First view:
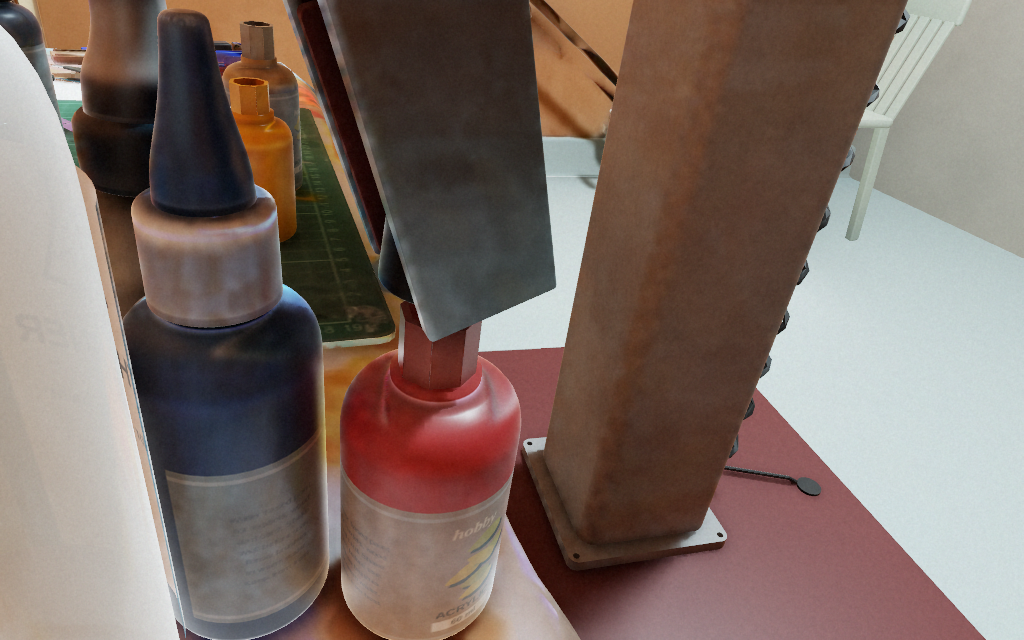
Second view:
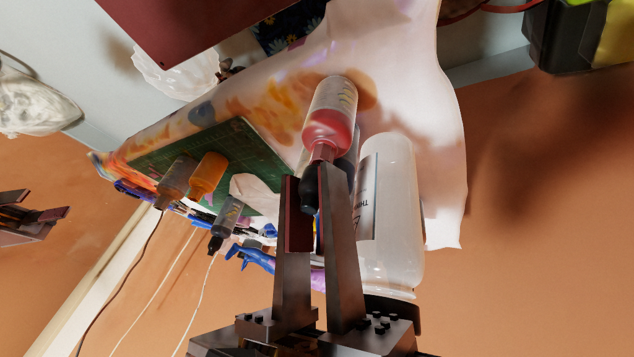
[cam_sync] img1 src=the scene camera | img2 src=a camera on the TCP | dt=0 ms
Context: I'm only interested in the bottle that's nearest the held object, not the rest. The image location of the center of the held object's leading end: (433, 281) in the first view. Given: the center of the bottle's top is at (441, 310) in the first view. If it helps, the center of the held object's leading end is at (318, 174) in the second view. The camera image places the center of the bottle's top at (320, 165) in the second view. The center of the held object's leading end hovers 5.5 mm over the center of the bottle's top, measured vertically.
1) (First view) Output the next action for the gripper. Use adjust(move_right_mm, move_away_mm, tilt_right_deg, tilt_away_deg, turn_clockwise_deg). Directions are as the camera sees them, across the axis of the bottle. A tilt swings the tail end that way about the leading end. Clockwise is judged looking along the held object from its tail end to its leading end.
adjust(1.8, -0.4, -5, 0, 0)
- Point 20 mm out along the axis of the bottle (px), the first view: (450, 205)
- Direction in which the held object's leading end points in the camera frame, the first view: [-0.21, 0.83, 0.51]
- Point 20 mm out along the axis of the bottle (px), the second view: (313, 192)
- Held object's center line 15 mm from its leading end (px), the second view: (313, 194)
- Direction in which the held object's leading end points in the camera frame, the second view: [0.20, -0.76, 0.61]
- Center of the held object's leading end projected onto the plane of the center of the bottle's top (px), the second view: (320, 167)
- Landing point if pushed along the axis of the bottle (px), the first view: (431, 308)
